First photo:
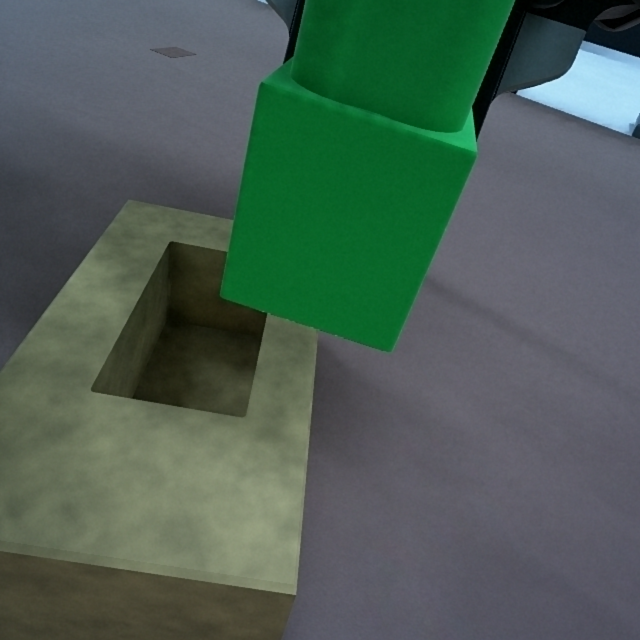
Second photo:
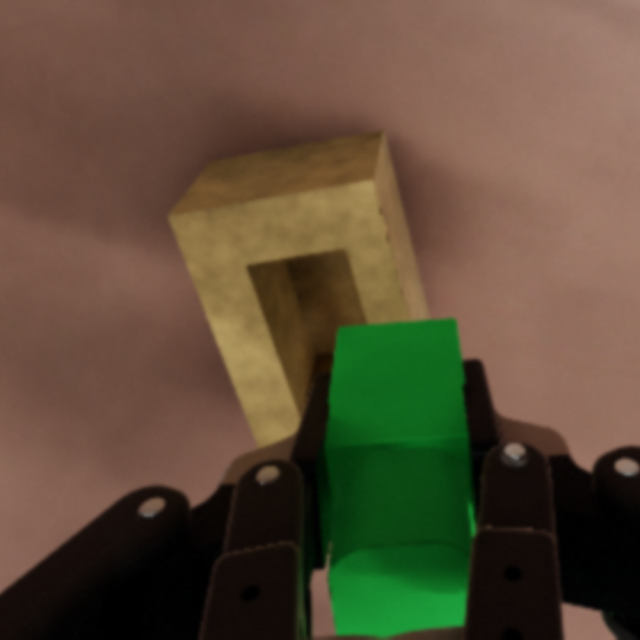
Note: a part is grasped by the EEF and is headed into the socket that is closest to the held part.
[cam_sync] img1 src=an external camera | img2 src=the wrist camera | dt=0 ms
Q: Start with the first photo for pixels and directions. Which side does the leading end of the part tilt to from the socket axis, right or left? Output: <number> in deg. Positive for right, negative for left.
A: -4
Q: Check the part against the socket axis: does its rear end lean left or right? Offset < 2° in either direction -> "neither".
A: Right
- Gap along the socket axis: 29.5 mm
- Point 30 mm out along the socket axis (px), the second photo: [302, 415]
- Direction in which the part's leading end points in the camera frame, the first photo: [-0.25, 0.78, 0.58]
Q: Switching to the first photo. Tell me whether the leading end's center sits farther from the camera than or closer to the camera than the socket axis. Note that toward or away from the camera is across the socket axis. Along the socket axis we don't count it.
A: Closer
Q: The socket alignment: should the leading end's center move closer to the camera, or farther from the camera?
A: Farther
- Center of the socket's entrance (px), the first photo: [201, 314]
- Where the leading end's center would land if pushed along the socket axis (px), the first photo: [310, 348]
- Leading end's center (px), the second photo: [405, 414]
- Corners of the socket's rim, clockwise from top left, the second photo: [245, 265], [345, 248], [391, 405], [300, 418]
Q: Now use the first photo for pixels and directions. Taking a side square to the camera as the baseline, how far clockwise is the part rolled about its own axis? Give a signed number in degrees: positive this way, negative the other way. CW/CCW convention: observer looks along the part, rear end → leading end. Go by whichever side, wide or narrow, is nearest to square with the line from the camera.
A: 1
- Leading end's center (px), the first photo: [334, 245]
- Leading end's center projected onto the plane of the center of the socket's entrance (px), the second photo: [409, 339]
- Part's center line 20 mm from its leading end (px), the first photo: [361, 158]
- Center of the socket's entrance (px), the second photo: [321, 338]
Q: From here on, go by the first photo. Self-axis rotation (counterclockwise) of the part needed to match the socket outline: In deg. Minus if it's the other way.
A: 8
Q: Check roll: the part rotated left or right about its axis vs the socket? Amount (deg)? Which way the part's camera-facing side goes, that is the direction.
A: 8° left
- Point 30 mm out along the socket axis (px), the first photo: [210, 206]
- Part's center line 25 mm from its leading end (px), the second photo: [406, 499]
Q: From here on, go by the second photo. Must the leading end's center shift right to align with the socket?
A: No
